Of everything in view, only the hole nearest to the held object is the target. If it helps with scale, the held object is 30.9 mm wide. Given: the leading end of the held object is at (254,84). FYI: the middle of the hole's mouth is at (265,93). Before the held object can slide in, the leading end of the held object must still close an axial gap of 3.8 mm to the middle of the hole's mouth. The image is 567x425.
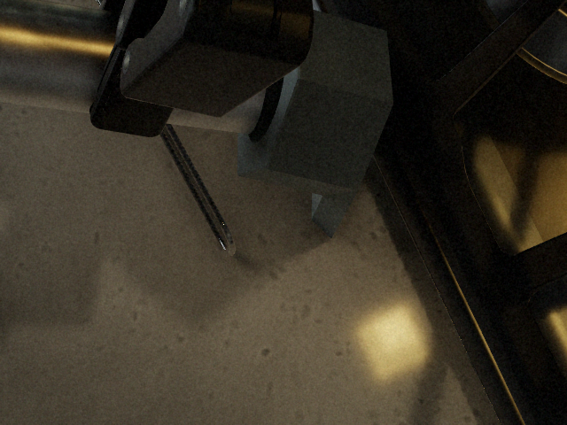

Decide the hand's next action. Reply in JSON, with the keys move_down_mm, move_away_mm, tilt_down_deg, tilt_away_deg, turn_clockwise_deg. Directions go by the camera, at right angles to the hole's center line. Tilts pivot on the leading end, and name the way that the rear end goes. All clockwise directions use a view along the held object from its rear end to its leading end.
{"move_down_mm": 1.6, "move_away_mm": -1.3, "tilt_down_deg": -6, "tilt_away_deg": -2, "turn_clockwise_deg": 0}

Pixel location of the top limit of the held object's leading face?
(261,34)

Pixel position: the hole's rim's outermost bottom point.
(252,142)

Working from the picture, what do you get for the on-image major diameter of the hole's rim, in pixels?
103 px

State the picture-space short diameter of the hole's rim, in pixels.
29 px

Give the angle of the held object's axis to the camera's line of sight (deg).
76°

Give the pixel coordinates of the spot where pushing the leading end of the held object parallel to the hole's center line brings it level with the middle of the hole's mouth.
(265,87)

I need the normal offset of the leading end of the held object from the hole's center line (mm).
2 mm
